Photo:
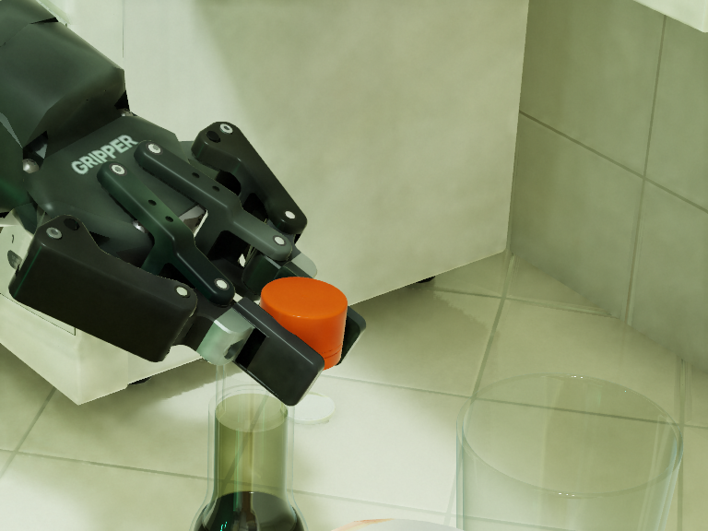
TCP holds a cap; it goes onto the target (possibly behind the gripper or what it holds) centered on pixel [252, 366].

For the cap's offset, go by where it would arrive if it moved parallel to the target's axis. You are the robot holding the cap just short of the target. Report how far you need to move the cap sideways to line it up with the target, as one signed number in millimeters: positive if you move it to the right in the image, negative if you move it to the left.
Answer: -16 mm
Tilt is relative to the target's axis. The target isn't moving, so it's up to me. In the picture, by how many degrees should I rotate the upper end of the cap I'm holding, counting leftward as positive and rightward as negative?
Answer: 5°
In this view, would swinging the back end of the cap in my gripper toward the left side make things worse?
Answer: No
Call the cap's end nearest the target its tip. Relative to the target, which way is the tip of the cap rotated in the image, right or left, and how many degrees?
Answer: Left, 5 degrees
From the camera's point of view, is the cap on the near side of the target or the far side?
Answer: The far side.
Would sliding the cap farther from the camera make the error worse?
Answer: Yes
